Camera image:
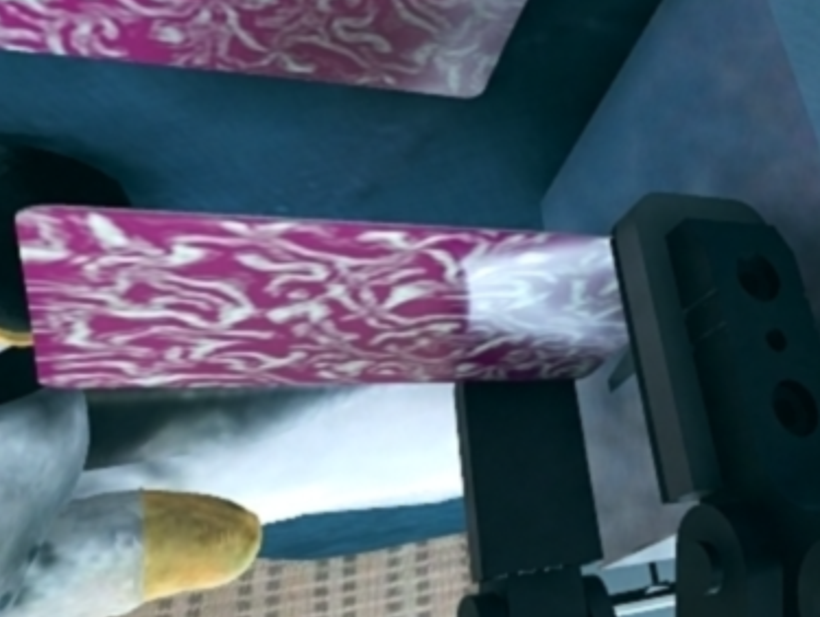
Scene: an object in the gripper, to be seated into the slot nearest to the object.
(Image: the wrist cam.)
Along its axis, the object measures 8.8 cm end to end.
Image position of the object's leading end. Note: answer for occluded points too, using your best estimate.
(657, 319)
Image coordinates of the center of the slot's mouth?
(674, 318)
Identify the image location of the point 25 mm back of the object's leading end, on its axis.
(522, 318)
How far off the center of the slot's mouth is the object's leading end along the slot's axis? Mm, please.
3.3 mm
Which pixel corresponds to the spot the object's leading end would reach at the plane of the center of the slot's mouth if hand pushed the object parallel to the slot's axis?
(674, 319)
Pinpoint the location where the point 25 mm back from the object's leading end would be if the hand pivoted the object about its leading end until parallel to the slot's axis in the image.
(516, 322)
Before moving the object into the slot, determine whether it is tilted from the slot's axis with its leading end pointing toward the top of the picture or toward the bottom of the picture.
Down
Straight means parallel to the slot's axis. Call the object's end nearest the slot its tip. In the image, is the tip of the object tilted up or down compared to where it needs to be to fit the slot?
down
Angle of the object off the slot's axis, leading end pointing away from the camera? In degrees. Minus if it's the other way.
6
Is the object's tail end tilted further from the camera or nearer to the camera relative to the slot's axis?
Nearer
